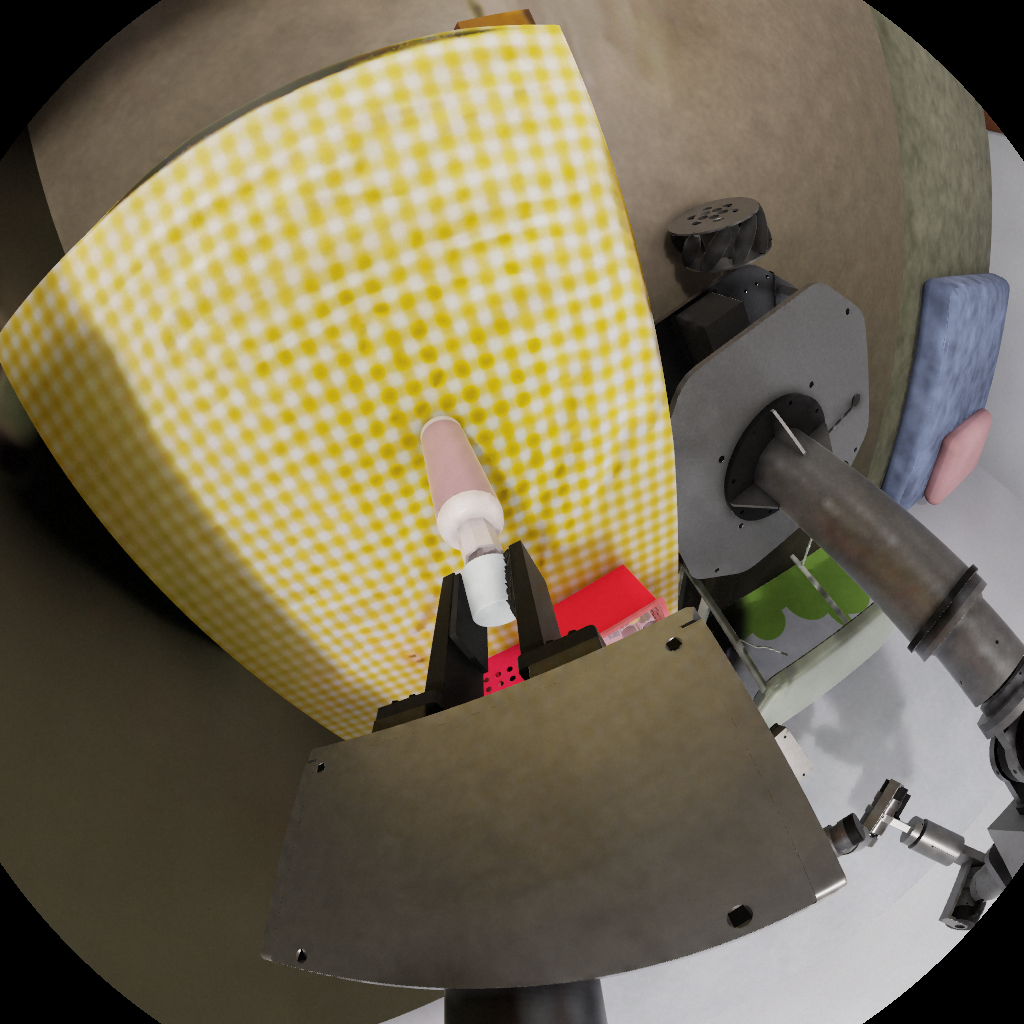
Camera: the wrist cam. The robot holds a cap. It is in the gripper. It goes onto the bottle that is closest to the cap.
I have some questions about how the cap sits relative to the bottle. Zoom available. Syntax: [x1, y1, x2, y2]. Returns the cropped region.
[420, 530, 520, 630]
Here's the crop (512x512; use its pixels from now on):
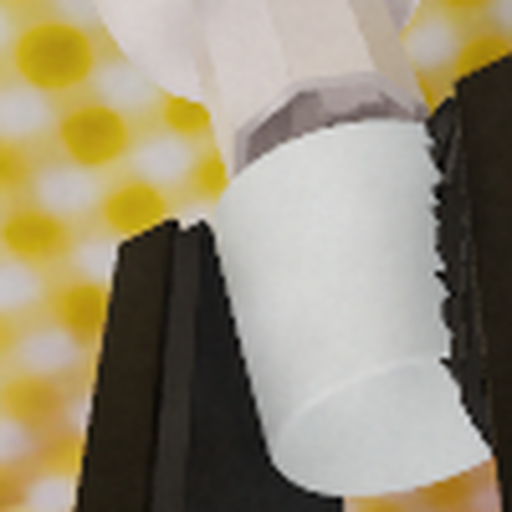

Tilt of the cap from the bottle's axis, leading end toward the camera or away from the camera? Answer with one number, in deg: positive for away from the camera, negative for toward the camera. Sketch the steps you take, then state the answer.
If it were straight, the cap would be seen about 45° from end-on
It's seen about 58° from end-on
Its back end leans 58 - 45 = 13° away from the camera, so its leading end points toward the camera
Answer: -13

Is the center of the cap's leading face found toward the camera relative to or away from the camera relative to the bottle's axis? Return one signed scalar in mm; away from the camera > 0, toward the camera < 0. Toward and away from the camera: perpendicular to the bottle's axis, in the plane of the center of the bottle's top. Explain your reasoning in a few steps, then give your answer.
Leading end at (343, 198), bottle at (330, 150)
Gap along the axis ≈ 4.2 mm
Pushed straight on, it lands at (333, 169)
Its miss has a component of 18.4 px away from the camera
Scale that way ≈ 7.39 px/mm
Offset = 18.4 / 7.39 = 2.5 mm
Answer: 2.5
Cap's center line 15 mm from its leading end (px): (381, 330)
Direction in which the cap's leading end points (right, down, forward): [-0.27, -0.74, 0.62]
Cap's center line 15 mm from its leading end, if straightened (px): (381, 308)
